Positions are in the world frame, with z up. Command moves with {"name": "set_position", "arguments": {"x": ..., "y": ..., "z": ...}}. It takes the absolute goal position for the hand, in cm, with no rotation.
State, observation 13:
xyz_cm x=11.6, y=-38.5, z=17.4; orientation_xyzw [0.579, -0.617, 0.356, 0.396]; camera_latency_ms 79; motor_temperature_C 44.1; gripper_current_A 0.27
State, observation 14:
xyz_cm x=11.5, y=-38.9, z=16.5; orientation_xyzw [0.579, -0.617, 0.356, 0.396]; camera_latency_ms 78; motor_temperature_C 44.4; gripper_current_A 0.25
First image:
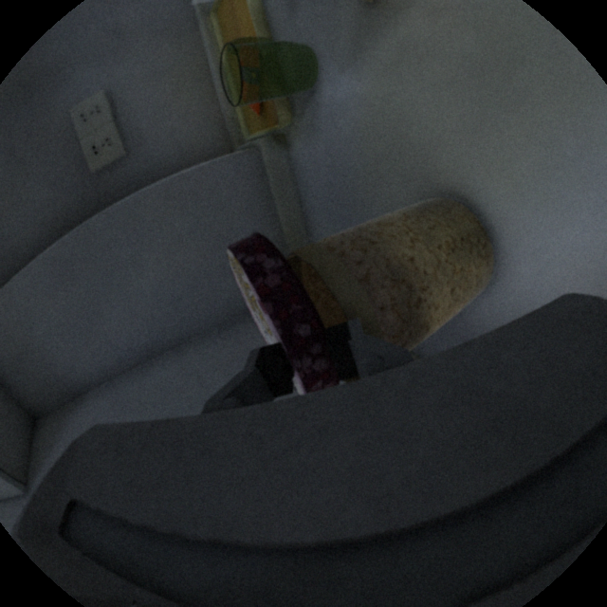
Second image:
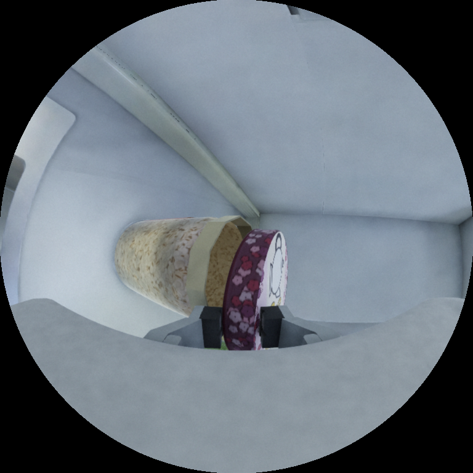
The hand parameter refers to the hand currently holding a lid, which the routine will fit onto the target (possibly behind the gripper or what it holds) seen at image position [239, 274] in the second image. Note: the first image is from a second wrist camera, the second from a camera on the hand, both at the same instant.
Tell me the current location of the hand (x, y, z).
x=11.5, y=-38.9, z=16.5
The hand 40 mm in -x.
{"name": "set_position", "arguments": {"x": 7.5, "y": -38.9, "z": 16.5}}
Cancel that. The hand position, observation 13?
x=11.6, y=-38.5, z=17.4
